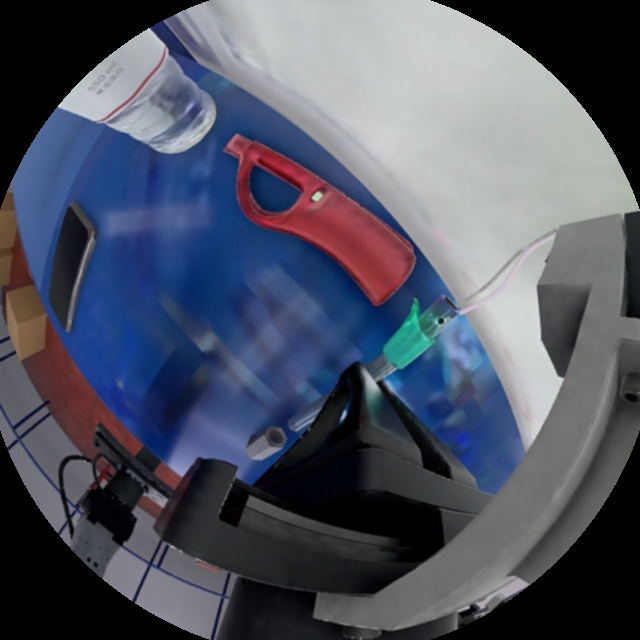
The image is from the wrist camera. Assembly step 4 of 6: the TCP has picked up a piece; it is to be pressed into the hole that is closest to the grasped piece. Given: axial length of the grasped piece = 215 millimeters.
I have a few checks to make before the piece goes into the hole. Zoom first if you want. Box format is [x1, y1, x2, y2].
[240, 380, 340, 480]
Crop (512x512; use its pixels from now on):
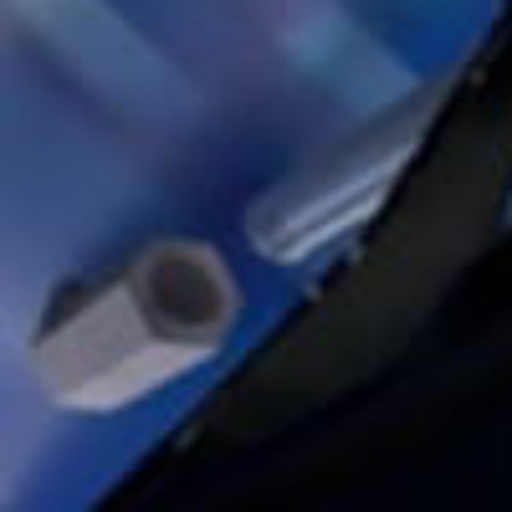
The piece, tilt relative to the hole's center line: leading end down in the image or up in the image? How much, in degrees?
2° up
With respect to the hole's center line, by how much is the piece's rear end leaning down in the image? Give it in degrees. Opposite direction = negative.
+2
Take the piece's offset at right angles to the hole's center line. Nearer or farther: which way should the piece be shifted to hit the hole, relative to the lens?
Nearer
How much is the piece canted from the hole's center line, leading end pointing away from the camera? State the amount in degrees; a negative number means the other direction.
+2
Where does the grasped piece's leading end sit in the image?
[271, 233]
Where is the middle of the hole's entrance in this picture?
[184, 292]
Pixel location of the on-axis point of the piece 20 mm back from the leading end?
[344, 186]
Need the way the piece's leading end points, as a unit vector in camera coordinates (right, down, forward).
[-0.55, 0.63, 0.55]
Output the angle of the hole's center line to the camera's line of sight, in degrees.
32
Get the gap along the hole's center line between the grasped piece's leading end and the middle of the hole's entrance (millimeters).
21.3
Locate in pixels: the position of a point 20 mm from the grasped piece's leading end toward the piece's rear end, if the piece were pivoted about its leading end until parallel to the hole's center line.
[344, 180]
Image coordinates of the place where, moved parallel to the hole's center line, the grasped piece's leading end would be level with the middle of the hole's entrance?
[206, 279]
